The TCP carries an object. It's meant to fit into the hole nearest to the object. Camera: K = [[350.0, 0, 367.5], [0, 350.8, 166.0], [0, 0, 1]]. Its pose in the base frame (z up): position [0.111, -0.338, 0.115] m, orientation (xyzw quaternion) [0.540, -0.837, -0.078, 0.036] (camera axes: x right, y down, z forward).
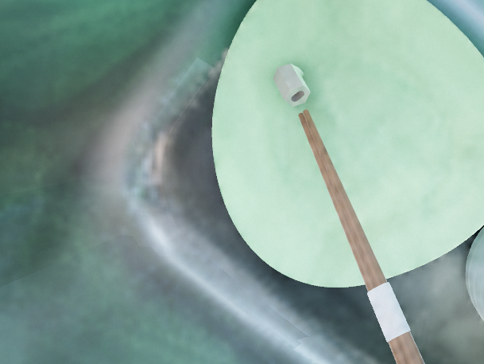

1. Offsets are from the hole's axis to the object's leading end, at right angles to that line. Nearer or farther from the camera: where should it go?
farther
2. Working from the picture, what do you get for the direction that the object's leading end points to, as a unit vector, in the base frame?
[0.81, 0.08, -0.59]
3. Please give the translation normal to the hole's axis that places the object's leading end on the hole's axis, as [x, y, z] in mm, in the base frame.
[-2.0, -1.7, -3.3]
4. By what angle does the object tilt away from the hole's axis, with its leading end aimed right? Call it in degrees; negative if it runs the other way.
4
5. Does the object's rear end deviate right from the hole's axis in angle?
No
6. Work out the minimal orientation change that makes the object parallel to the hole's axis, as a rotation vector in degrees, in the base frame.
[3, -1, 4]
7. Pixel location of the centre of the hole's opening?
(297, 96)
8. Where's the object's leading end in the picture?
(303, 112)
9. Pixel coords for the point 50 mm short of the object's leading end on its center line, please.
(329, 175)
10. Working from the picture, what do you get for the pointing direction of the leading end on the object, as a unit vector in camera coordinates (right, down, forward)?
[-0.39, -0.79, 0.47]
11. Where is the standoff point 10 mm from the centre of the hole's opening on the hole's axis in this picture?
(303, 106)
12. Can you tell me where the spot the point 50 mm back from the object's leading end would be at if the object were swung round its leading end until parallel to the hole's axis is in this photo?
(335, 172)
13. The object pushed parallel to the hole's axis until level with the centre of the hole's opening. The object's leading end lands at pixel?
(293, 94)
